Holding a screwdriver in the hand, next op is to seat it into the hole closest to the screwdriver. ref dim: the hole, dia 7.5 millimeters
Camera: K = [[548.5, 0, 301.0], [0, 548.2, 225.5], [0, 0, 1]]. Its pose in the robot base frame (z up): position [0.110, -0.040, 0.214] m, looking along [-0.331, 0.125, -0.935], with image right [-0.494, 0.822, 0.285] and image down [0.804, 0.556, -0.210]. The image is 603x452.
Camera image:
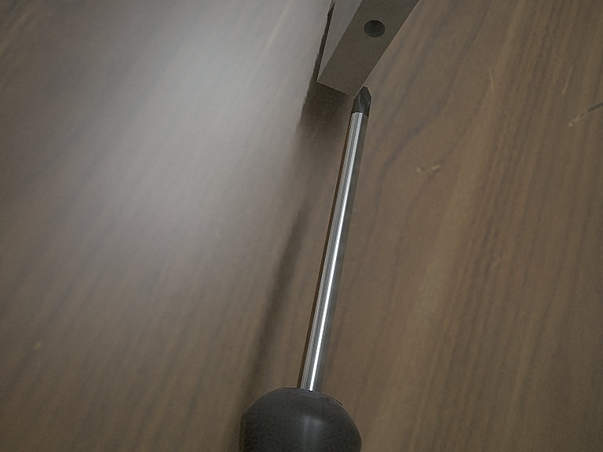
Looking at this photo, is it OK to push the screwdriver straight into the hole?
No. Shift the screwdriver 2.4 mm nearer to the camera. Then guide it straight in.
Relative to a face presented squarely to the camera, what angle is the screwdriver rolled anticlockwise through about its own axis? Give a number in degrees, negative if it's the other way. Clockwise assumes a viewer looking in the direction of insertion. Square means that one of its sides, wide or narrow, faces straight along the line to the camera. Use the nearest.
-18
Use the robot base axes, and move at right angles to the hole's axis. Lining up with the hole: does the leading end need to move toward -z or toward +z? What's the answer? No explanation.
+z
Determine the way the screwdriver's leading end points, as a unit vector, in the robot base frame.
[-0.94, -0.24, -0.25]
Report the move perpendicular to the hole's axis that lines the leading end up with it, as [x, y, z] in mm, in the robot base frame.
[-0.3, -0.9, 2.2]
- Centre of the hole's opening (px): (374, 28)
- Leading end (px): (364, 87)
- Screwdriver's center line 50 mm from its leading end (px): (340, 212)
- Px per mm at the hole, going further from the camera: 2.4
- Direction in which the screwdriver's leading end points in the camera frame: [0.19, -0.84, 0.51]
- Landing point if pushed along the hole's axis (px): (373, 34)
